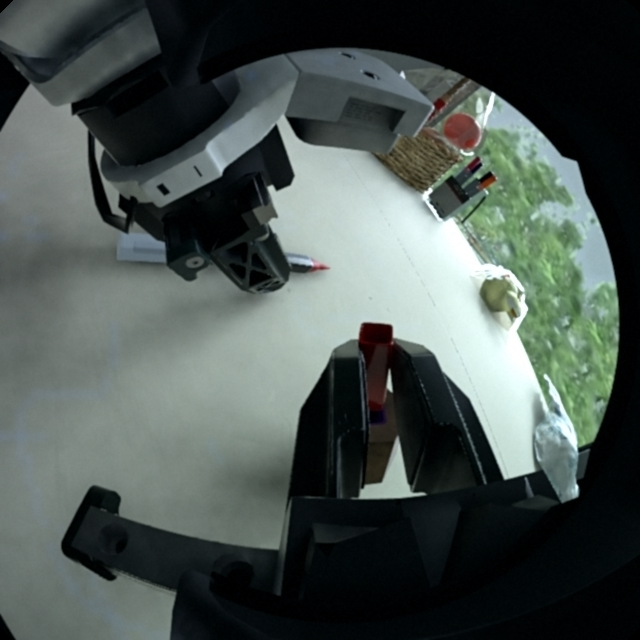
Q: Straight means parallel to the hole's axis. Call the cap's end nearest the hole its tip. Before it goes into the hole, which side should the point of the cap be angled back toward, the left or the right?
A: It should be angled back toward the left.
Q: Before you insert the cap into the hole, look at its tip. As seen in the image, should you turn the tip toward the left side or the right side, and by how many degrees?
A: The left side, 2.0 degrees
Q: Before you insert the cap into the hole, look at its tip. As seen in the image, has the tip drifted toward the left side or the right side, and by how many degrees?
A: The right side, 2.0 degrees
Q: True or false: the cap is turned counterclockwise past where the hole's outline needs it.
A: False
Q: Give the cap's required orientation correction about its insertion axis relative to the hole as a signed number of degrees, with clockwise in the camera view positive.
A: -12.0°
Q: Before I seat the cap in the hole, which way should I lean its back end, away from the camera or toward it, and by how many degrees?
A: Away from the camera, by 4.0 degrees.
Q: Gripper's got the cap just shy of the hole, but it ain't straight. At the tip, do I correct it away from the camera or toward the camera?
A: Toward
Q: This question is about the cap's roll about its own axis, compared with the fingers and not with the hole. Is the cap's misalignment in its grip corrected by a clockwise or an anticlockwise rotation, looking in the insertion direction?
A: Anticlockwise
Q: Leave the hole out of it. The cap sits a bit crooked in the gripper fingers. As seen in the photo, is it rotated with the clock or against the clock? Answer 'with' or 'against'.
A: with
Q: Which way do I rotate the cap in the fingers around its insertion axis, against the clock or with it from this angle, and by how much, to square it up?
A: Against the clock, 9.9°
